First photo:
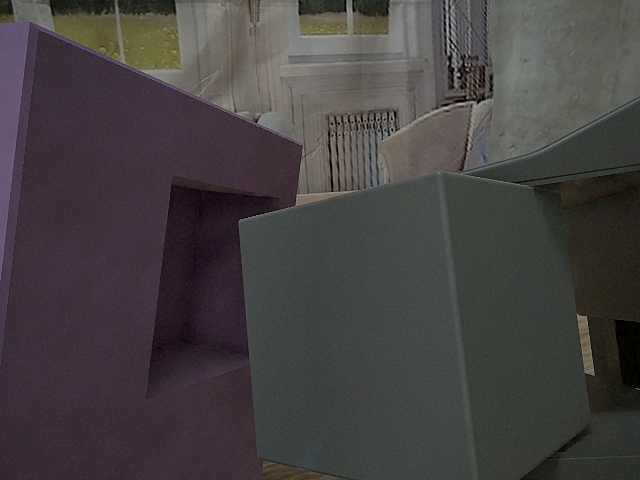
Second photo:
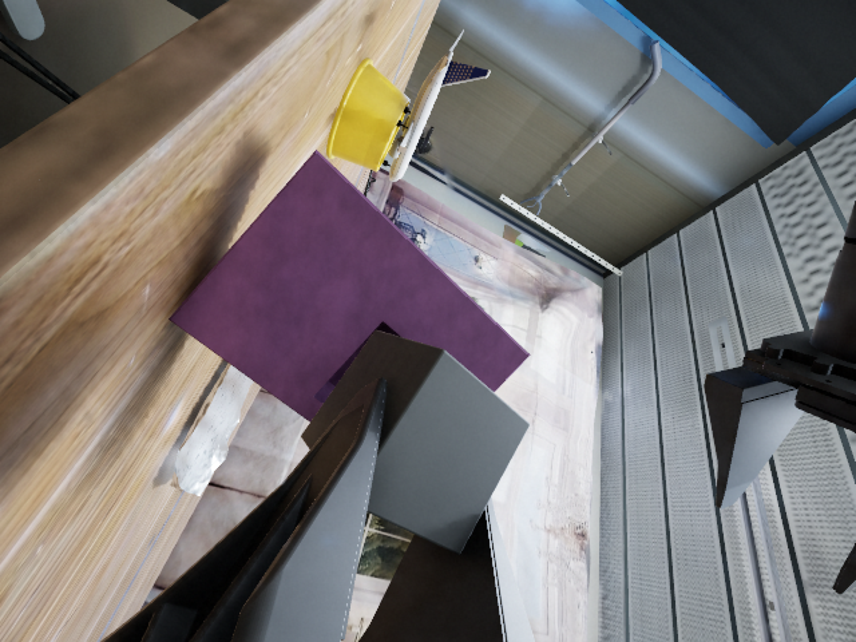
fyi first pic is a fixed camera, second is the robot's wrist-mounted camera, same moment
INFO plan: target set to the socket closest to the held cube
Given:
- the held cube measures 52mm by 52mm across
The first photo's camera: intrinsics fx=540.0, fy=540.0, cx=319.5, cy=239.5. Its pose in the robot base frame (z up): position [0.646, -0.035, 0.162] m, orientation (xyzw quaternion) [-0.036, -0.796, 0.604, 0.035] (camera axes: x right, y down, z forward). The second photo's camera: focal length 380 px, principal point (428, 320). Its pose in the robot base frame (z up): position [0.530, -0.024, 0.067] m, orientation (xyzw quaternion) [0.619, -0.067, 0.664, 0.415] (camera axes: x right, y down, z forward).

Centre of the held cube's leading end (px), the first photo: (327, 324)
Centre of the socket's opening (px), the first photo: (223, 283)
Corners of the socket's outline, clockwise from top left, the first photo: (172, 175), (280, 198), (259, 360), (145, 400)
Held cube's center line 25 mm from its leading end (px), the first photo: (409, 321)
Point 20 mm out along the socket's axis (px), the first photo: (286, 295)
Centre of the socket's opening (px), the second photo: (386, 390)
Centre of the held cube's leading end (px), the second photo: (384, 410)
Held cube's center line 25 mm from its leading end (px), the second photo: (411, 429)
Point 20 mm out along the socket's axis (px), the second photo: (388, 406)
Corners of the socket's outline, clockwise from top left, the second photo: (382, 320), (456, 384), (390, 454), (313, 396)
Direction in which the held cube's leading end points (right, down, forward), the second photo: [-0.53, -0.10, 0.84]
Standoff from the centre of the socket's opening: 33.4 mm
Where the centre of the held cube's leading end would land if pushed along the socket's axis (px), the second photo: (381, 382)
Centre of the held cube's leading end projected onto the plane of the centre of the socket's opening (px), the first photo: (217, 301)

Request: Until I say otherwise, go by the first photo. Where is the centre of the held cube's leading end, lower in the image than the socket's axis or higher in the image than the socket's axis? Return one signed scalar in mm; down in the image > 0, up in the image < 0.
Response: 5.3

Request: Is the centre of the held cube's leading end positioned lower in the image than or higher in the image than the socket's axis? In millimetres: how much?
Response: 5.3 mm lower

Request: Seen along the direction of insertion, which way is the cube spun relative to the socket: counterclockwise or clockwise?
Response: It's spun counterclockwise.

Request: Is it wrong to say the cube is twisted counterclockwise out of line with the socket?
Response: No

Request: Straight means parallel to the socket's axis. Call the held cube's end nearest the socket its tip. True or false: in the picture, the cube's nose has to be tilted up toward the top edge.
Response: True

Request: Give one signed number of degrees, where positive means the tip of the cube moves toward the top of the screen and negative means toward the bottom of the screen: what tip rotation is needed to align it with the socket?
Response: 10

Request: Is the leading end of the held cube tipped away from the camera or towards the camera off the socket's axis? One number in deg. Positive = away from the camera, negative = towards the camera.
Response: 22

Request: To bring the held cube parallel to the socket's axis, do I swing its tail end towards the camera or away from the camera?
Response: Away

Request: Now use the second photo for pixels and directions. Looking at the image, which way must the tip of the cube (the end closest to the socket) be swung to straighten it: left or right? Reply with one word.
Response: right

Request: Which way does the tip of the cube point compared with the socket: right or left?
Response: Left
